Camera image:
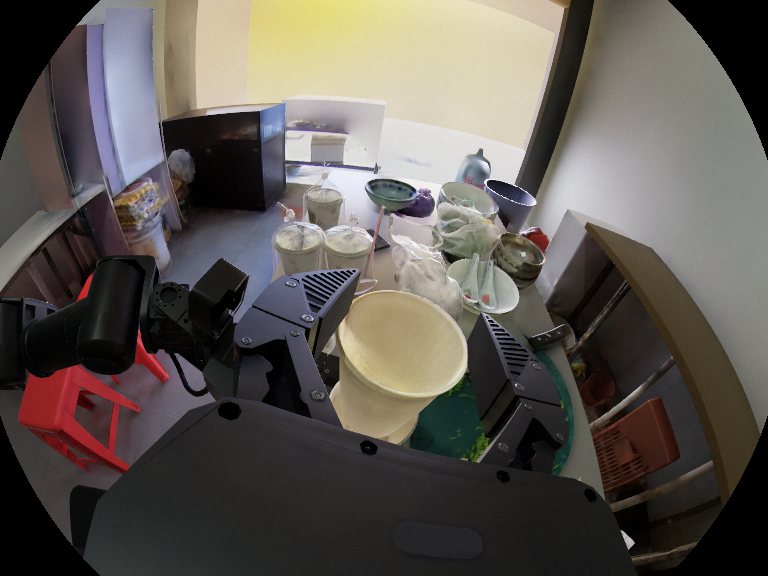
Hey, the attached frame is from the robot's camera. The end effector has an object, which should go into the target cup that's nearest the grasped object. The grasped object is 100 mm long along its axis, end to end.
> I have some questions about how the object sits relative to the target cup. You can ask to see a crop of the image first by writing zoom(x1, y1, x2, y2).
zoom(280, 290, 470, 480)
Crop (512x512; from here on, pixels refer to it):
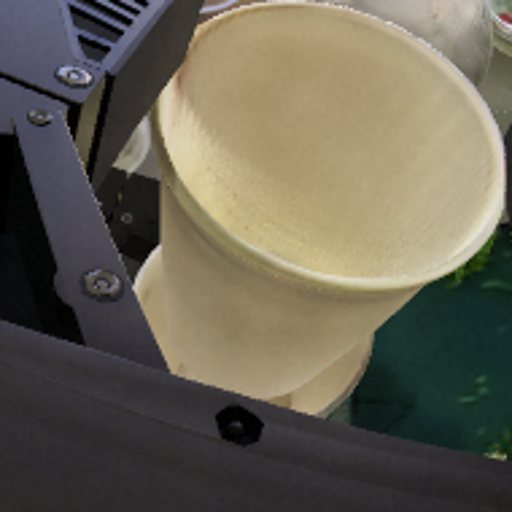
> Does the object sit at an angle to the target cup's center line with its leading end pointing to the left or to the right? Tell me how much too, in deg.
Left, 4°
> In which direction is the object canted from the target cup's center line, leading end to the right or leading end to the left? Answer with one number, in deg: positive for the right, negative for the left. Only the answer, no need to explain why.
-4
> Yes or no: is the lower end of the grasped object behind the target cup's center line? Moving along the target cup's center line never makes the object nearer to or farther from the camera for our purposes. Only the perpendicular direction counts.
No
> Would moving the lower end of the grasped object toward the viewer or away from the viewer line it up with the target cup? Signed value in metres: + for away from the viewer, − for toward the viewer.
0.0041
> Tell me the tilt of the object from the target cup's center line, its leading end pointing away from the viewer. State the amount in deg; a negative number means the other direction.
-5
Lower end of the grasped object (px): (249, 323)
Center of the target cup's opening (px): (252, 316)
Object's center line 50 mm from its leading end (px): (286, 243)
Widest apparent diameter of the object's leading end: 167 px
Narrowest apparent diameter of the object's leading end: 143 px
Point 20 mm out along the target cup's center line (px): (259, 292)
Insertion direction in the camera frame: [-0.13, 0.72, 0.68]
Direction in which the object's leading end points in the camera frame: [-0.22, 0.76, 0.62]
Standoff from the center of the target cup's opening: 0.0039 m
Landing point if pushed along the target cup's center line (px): (248, 327)
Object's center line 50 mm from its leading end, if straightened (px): (269, 253)
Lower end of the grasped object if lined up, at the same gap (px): (253, 312)
